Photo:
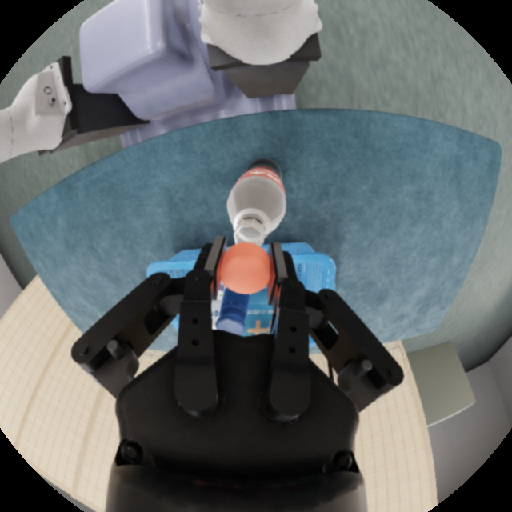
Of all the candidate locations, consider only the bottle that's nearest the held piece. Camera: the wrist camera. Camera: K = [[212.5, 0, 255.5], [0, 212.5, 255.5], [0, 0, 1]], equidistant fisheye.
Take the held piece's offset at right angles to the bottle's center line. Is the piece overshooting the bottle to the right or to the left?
right

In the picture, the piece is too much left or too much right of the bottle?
Too much right

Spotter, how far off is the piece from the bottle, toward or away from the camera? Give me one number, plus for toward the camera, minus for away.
+2.3 mm

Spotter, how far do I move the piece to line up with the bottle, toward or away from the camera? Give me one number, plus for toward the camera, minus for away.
-2.3 mm

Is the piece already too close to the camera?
Yes
